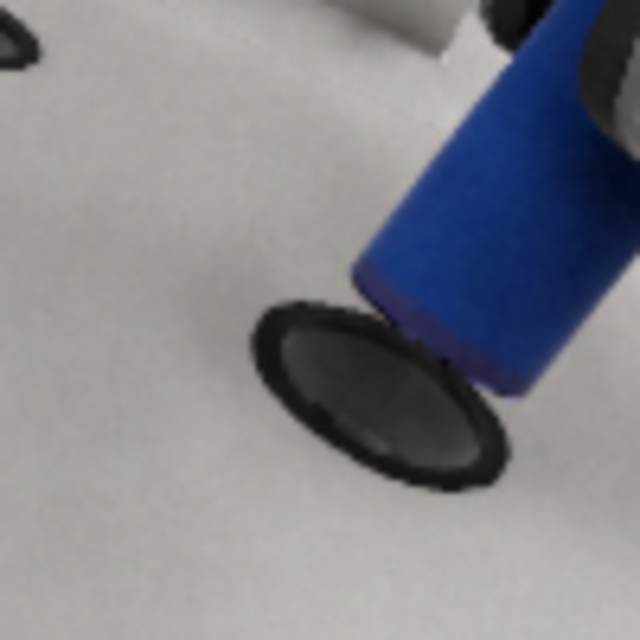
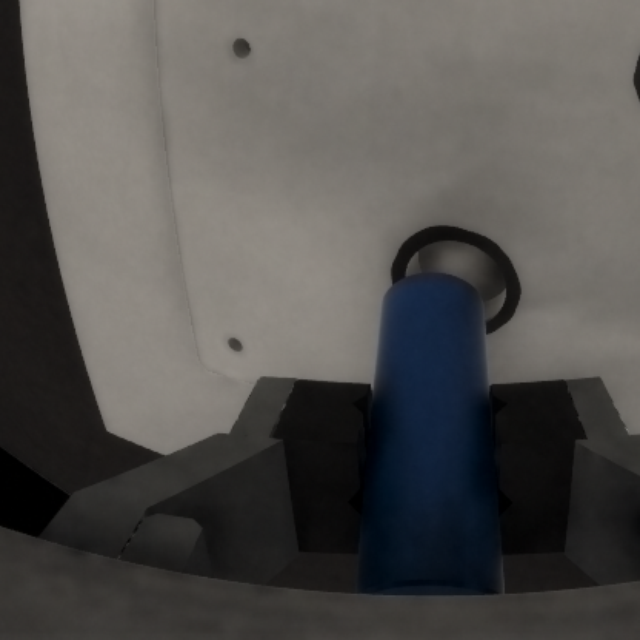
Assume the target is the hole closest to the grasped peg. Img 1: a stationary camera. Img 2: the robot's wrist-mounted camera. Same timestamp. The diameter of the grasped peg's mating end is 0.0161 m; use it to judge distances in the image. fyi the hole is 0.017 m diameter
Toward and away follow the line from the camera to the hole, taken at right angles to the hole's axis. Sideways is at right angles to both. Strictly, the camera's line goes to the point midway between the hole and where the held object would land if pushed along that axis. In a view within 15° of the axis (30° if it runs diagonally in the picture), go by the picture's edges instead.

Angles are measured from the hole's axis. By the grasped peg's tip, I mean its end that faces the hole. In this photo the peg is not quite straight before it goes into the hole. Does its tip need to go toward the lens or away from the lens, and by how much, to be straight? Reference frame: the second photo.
Away from the lens, 4.9°

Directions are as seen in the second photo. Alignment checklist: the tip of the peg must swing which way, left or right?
right

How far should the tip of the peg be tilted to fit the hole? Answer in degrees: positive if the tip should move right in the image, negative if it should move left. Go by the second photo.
+16.6°

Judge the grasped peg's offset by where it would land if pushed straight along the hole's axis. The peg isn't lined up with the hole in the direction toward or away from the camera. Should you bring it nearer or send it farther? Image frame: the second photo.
Nearer

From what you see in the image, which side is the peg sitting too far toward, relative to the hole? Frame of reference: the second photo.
The left

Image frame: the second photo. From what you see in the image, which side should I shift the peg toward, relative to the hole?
The right

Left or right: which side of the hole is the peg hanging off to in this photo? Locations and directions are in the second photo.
left
